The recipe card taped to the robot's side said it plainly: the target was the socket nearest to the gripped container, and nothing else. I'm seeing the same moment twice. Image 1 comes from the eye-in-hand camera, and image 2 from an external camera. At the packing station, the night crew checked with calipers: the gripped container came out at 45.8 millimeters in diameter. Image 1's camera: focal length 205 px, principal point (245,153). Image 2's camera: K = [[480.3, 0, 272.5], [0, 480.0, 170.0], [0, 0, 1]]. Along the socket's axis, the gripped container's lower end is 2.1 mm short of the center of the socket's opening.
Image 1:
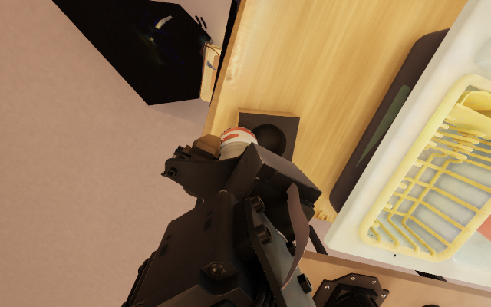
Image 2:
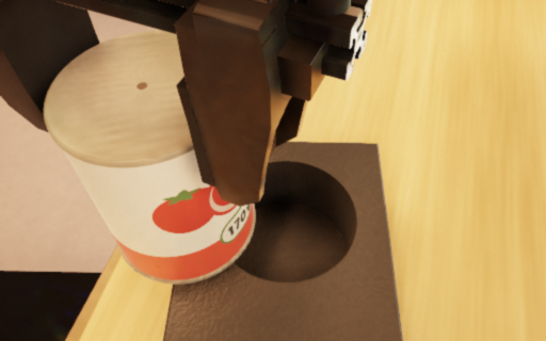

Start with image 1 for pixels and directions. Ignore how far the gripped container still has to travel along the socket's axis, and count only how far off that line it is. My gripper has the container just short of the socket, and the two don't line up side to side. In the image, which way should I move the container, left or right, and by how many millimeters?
Right, 31 mm
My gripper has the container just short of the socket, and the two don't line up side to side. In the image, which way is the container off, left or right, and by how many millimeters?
Left, 31 mm
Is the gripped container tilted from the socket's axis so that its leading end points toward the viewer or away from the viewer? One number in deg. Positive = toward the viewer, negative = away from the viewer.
-1
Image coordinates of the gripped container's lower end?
(237,146)
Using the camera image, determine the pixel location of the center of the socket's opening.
(266,144)
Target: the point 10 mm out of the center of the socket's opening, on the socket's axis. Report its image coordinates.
(267,147)
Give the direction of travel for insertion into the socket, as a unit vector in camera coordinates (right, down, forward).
[-0.08, -0.36, 0.93]
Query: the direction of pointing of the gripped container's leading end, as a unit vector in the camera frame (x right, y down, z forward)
[-0.05, -0.35, 0.94]
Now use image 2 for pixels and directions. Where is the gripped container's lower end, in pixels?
(186,220)
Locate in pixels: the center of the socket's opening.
(285,216)
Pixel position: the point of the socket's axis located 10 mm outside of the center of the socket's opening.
(285,199)
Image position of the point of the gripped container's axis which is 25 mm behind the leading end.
(171,174)
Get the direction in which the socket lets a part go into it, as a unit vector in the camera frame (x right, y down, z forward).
[0.01, 0.61, 0.79]
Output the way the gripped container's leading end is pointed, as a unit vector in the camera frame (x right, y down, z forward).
[0.04, 0.62, 0.78]
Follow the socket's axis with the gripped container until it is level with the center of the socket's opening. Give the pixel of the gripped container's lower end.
(187,224)
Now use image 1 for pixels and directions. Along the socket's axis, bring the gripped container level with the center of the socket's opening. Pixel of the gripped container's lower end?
(237,145)
